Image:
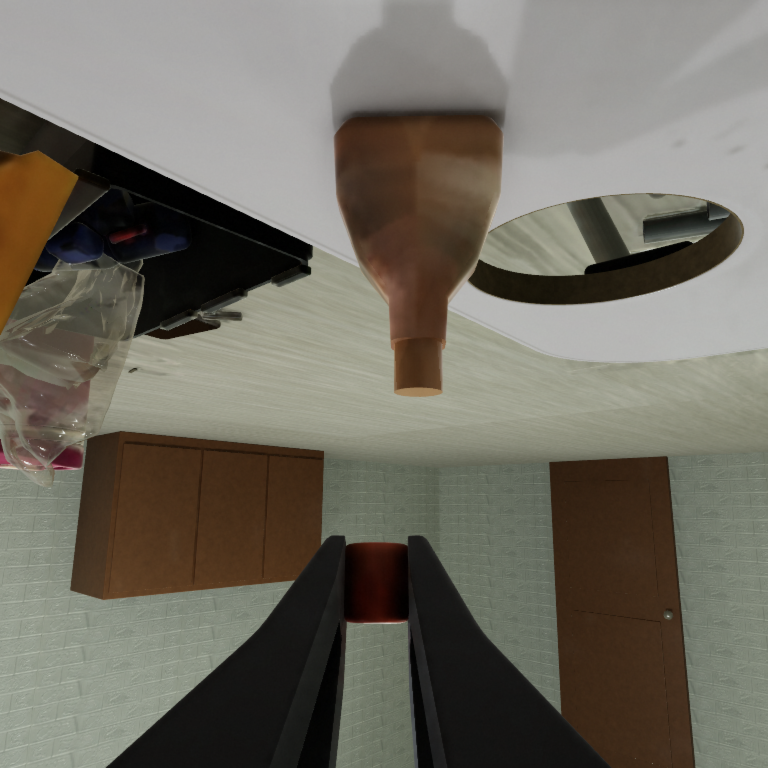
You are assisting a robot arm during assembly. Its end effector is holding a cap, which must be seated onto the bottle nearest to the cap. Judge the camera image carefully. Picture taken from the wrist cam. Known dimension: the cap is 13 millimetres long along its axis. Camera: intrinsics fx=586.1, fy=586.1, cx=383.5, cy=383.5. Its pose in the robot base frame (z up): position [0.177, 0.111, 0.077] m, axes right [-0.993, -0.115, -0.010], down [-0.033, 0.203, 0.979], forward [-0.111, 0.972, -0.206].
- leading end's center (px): [376, 544]
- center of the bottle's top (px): [418, 392]
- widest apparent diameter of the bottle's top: 49 px
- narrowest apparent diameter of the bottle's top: 9 px
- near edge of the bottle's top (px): [419, 387]
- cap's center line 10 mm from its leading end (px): [376, 602]
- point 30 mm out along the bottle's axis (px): [418, 555]
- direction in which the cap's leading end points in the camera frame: [0.00, -0.94, 0.35]
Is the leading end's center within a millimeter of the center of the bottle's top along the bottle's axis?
no
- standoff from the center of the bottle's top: 28.3 mm
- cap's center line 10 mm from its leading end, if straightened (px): [376, 601]
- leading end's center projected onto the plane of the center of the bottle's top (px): [378, 394]
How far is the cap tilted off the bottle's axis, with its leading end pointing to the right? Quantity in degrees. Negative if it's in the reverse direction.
-1
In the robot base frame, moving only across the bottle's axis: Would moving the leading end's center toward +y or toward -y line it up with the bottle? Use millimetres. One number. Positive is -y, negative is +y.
3.9
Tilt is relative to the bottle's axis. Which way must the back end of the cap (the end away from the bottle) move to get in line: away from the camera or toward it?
Away from the camera
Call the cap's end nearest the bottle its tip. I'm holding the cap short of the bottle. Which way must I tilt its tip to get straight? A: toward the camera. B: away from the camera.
A
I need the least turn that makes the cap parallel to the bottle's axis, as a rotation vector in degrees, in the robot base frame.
[-9, -1, 0]
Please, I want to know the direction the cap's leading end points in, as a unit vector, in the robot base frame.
[-0.01, 0.15, -0.99]
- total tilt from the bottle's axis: 9°
